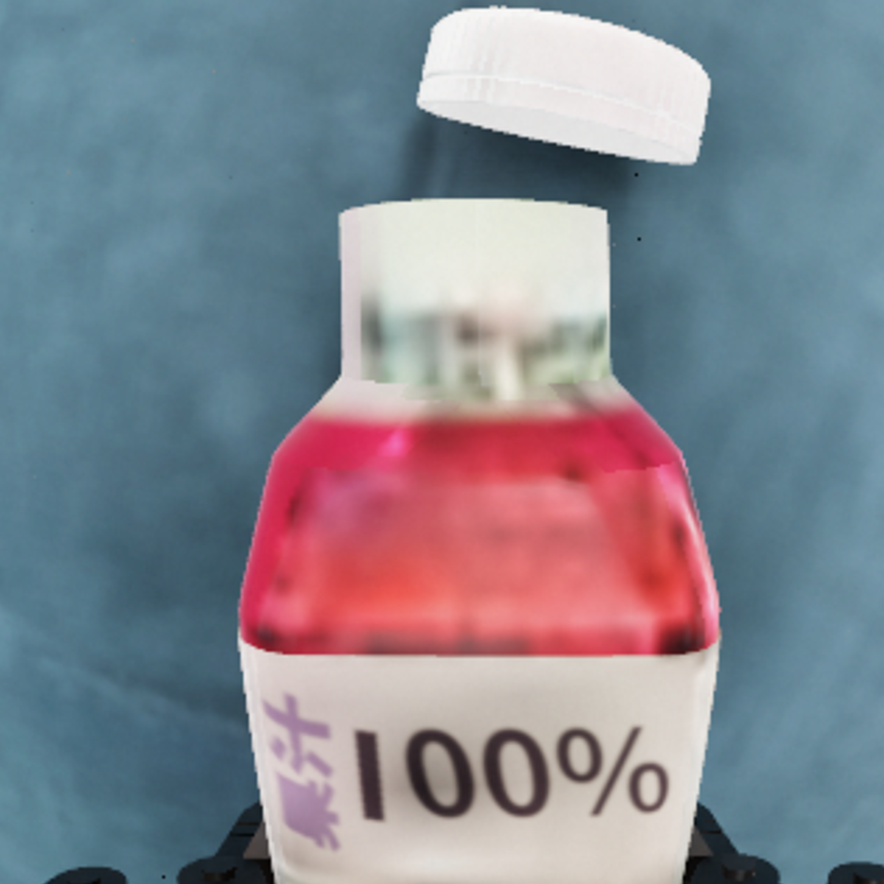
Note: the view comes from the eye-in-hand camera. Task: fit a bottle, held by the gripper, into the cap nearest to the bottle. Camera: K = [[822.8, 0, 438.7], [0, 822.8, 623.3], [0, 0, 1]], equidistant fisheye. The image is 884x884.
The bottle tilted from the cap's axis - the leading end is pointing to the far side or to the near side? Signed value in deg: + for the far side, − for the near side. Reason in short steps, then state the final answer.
If it were straight, the bottle would be seen about 90° from end-on
It's seen about 86° from end-on
Its tail end leans 90 - 86 = 4° to the near side, so its leading end points to the far side
Final answer: 4
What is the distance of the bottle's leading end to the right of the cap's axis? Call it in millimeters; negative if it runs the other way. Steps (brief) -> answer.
Leading end at (473, 209), cap at (557, 129)
Gap along the axis ≈ 13.9 mm
Pushed straight in, it lands at (494, 105)
Its miss has a component of 66.4 px left
Scale that way ≈ 7.67 px/mm
Offset = 66.4 / 7.67 = 8.7 mm
Final answer: -8.7
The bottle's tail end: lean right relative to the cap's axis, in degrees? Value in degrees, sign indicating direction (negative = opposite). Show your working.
Leading end at (473, 209)
50 mm back along its center line: (477, 577)
If it were straight, that would be at (406, 561)
The difference has a component of 72.1 px right
At about 7.05 px/mm, that's 72.1 / 7.05 = 10.2 mm
Its tail end leans asin(10.2 / 50) = 12° that way, so its leading end points left
Final answer: 12
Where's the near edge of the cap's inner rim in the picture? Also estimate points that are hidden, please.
(565, 115)
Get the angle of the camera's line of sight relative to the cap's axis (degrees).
84°
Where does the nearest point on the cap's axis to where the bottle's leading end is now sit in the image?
(537, 221)
